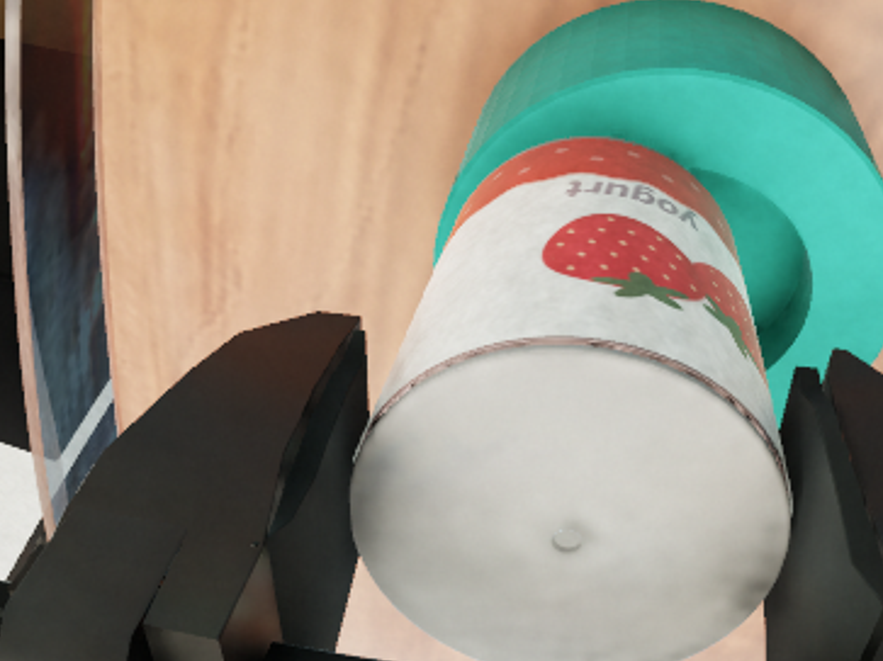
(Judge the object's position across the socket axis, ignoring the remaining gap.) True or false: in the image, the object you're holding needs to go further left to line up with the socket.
False
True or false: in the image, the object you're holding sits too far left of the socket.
True
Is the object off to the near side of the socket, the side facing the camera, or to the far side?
near
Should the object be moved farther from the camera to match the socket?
Yes
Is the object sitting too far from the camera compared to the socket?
No
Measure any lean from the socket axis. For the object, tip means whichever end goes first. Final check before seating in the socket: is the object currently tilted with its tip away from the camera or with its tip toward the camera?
It is tilted with its tip 8° away from the camera.
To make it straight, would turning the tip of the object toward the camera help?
Yes
